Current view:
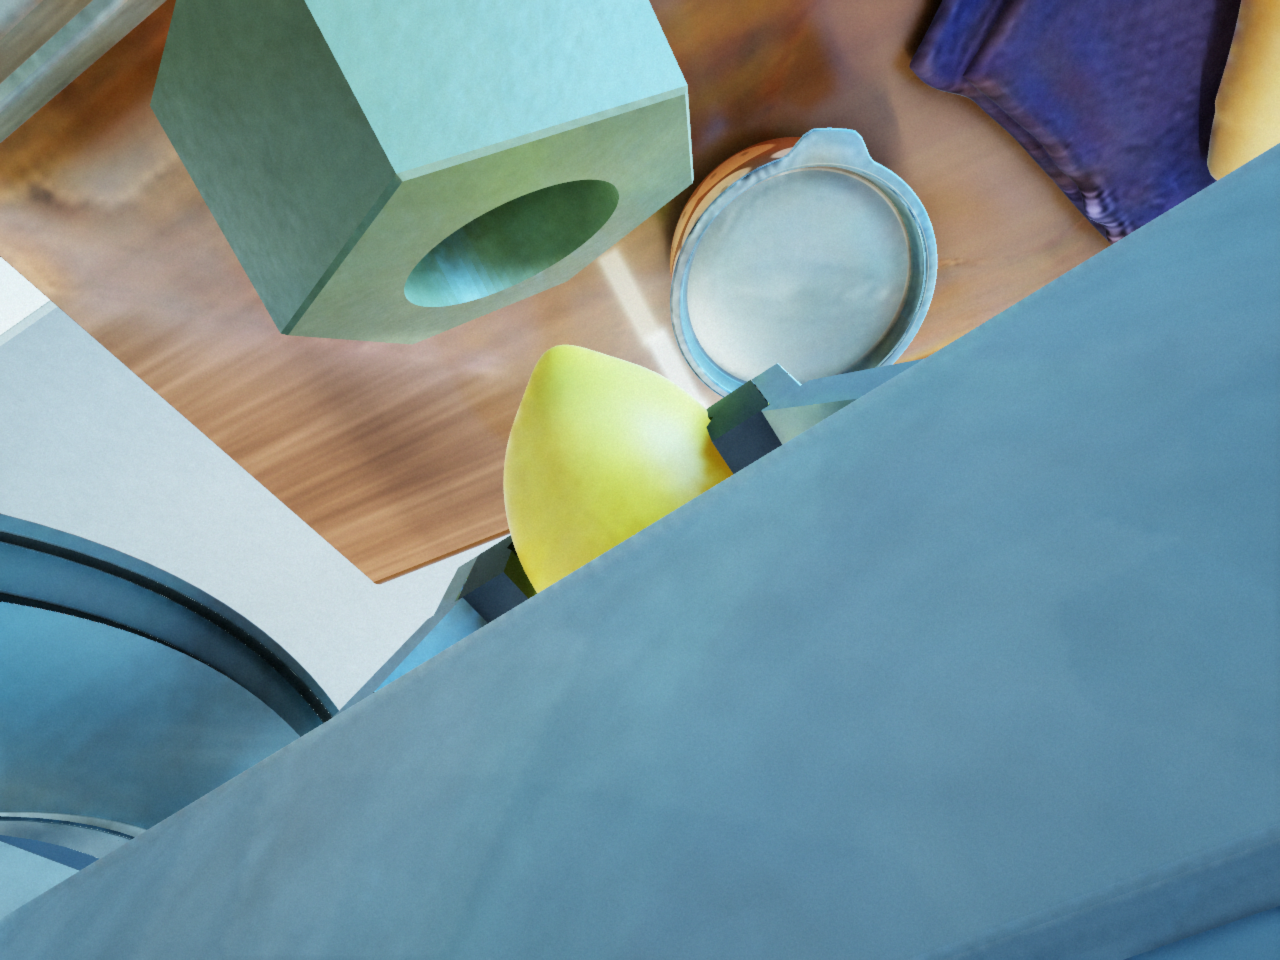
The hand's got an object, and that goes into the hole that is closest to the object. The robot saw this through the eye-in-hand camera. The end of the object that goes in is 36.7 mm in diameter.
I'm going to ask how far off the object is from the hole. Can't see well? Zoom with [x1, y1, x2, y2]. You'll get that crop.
[230, 80, 840, 690]
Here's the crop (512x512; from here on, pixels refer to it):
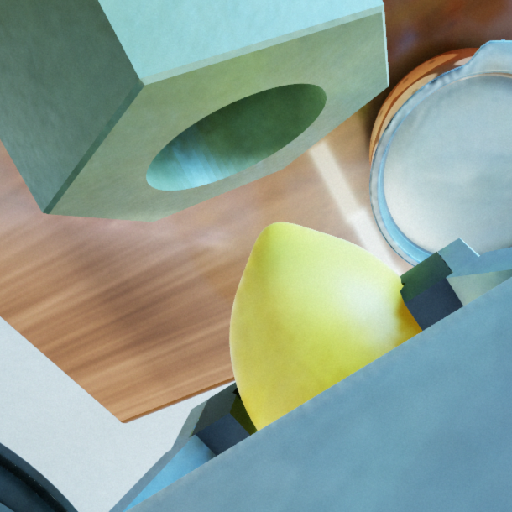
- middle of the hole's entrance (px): (239, 142)
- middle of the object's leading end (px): (270, 224)
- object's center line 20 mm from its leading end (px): (314, 315)
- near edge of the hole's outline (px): (222, 107)
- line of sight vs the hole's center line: 73°
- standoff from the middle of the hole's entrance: 17 mm
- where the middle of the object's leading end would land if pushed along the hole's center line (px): (230, 147)
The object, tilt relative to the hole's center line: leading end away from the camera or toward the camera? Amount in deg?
2° away
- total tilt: 2°
